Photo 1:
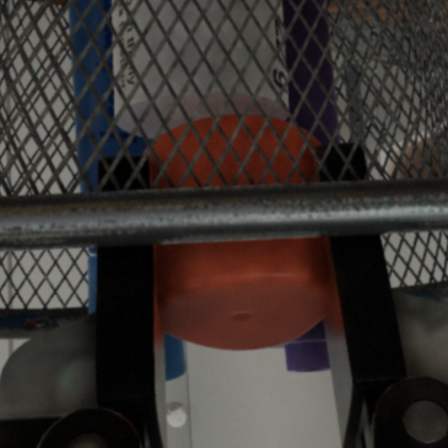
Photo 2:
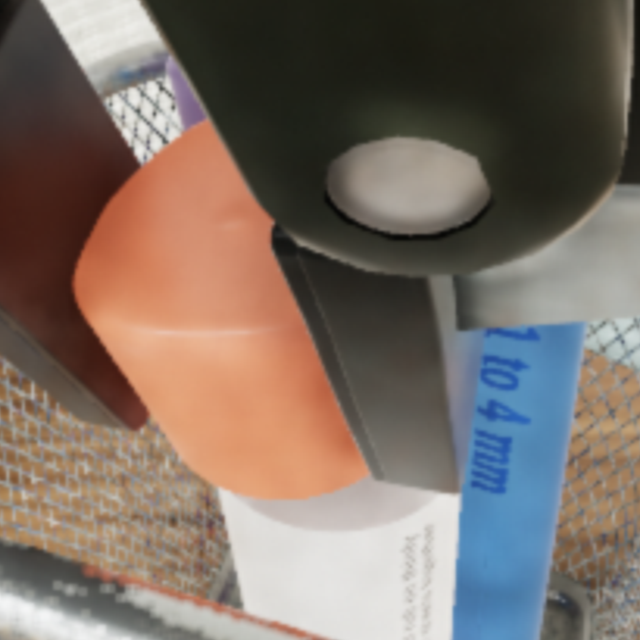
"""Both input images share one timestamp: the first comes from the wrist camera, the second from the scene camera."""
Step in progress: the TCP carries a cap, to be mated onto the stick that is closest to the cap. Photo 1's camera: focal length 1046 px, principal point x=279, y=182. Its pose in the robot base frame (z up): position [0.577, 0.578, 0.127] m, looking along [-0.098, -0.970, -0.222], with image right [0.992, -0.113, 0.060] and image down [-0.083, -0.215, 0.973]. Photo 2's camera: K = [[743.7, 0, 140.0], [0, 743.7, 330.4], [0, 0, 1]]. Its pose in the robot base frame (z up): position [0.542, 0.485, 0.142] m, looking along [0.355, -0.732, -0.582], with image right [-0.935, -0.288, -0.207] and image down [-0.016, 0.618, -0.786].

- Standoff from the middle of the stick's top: 7 mm
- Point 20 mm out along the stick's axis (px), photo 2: x=318, y=278

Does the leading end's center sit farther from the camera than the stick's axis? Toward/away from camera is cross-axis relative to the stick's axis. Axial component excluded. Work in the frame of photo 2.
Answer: Yes

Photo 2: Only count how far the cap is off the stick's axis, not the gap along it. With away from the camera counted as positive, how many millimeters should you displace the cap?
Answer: -1 mm
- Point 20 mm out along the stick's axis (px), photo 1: x=208, y=250
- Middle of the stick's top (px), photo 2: x=330, y=431
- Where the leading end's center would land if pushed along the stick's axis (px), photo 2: x=292, y=426
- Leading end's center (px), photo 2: x=286, y=376
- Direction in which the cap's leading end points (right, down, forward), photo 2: [0.33, 0.58, 0.75]

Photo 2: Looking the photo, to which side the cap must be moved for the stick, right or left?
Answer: Right

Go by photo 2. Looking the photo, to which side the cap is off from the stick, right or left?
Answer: Left

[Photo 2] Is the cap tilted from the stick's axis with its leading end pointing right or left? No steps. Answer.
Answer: Right

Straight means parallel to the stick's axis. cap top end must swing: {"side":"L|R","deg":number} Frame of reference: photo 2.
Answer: {"side":"R","deg":6}
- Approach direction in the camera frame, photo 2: [0.21, 0.79, 0.58]
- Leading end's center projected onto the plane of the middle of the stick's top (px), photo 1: x=230, y=117
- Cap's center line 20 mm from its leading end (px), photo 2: x=242, y=250
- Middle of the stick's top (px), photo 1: x=202, y=119

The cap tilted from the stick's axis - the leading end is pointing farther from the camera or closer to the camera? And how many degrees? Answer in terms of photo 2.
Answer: Farther, 16 degrees

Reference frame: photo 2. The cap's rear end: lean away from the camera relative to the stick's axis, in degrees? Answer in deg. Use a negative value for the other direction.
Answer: -16
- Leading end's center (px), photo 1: x=232, y=165
